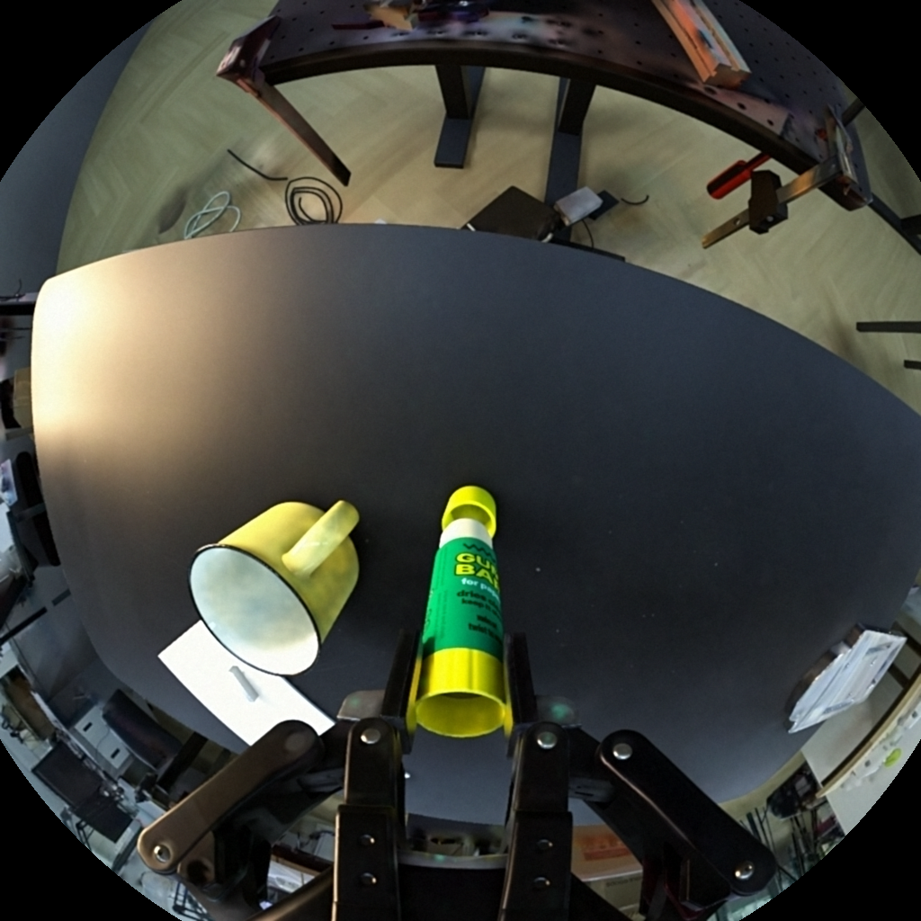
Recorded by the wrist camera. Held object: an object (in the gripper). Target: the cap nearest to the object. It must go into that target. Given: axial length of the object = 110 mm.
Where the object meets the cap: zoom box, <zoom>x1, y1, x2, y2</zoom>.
<zoom>350, 450, 580, 680</zoom>
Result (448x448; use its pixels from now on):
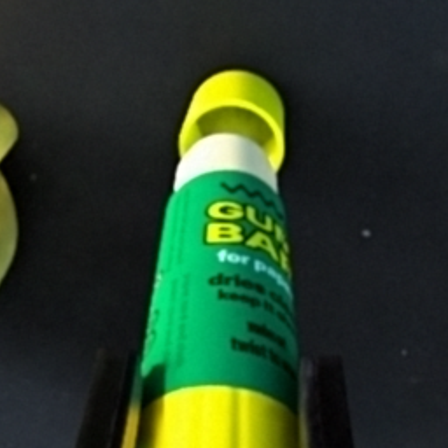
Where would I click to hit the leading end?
(226, 171)
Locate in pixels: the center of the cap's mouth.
(231, 148)
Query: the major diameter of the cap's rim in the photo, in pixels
94 px
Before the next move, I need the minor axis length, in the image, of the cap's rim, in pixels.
83 px
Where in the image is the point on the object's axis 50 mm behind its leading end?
(223, 286)
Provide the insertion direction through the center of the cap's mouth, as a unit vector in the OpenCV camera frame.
[0.10, -0.25, 0.96]
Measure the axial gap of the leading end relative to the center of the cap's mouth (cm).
1.2 cm
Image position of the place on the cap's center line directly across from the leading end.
(227, 166)
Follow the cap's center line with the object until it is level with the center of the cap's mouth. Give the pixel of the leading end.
(230, 153)
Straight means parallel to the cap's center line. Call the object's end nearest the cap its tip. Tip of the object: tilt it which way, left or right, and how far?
4.4° to the right
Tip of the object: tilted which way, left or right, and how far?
4.4° to the left
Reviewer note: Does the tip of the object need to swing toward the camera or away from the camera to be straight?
The tip needs to swing 3.7° away from the camera.
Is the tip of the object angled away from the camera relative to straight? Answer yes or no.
no
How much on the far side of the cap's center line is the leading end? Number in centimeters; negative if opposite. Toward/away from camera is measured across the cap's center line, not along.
0.2
